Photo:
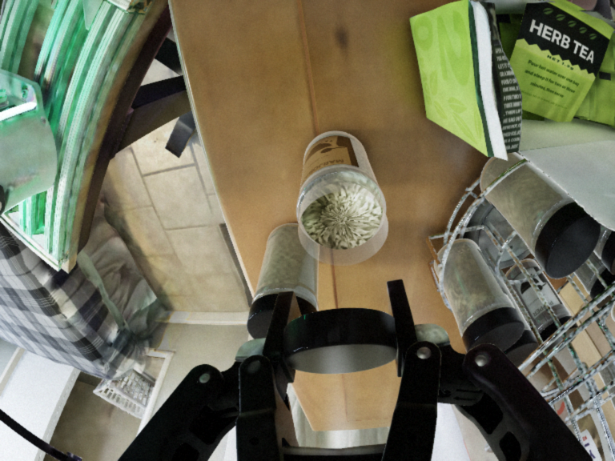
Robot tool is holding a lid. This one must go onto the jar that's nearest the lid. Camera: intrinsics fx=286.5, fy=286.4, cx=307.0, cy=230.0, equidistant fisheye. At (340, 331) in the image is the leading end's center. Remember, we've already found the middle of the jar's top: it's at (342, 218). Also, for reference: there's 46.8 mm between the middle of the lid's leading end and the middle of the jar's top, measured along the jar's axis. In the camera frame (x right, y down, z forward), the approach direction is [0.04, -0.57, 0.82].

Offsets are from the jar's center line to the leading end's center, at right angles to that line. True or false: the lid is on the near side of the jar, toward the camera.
False
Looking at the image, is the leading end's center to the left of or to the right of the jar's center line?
Left
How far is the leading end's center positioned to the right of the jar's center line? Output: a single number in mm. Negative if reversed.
-4.1
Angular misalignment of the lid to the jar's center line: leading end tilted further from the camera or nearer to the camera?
Nearer
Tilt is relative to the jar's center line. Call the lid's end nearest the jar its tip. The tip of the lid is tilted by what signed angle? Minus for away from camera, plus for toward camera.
+14.2°
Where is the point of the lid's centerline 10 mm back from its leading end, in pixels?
(341, 355)
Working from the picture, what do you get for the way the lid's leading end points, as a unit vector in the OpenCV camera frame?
[-0.01, -0.75, 0.66]
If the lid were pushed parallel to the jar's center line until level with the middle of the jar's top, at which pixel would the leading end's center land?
(336, 256)
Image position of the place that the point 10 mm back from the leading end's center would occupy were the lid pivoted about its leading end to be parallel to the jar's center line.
(341, 352)
